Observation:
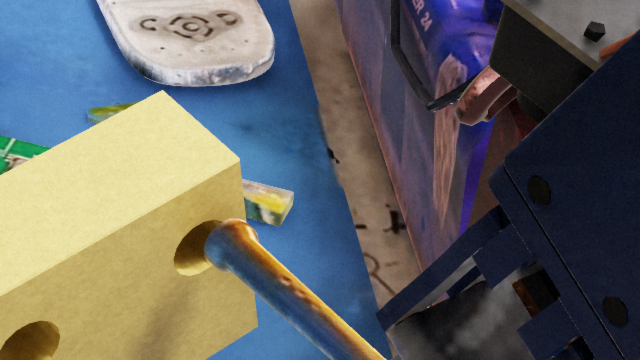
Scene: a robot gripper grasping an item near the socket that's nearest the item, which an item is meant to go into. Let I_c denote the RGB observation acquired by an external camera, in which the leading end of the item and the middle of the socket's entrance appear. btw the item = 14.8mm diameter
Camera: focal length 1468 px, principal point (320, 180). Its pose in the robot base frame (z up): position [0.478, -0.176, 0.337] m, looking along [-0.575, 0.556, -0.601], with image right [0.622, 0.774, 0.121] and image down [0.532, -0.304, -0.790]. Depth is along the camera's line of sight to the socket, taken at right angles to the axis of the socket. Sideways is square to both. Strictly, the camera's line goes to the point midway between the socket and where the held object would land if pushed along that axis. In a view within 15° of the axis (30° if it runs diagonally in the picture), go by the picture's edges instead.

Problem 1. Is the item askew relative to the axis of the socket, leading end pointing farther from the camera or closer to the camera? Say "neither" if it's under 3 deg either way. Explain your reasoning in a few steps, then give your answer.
If it were straight, the item would be seen about 54° from end-on
It's seen about 52° from end-on
Its tail end leans 54 - 52 = 2° closer to the camera, so its leading end points farther from the camera
=> neither
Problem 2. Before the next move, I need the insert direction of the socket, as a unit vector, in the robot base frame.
[-1.00, 0.00, 0.00]
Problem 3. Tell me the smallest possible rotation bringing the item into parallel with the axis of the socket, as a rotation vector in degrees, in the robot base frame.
[0, 2, 0]
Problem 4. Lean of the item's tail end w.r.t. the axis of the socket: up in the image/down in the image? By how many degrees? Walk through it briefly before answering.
Leading end at (223, 237)
50 mm back along its center line: (336, 339)
If it were straight, that would be at (335, 344)
The difference has a component of 4.3 px up in the image
At about 3.88 px/mm, that's 4.3 / 3.88 = 1.1 mm
Its tail end leans asin(1.1 / 50) = 1° that way, so its leading end points down in the image
=> up, 1 deg
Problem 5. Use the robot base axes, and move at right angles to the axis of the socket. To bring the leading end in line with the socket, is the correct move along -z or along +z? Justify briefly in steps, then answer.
Move down in the image ≈ 6.2 mm, along [0.00, -0.80, -0.60]
Move farther from the camera ≈ 3.3 mm, along [0.00, 0.60, -0.80]
z: 6.2 × -0.6 + 3.3 × -0.8 = -6.4 mm
=> -z
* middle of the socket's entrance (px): (201, 247)
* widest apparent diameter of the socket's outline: 68 px
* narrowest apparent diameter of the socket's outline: 40 px
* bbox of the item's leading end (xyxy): [200, 215, 244, 260]
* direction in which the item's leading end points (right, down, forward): [-0.63, -0.50, 0.59]
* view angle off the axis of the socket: 53 deg
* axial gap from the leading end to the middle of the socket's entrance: 5.4 mm
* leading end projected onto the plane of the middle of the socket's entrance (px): (211, 227)
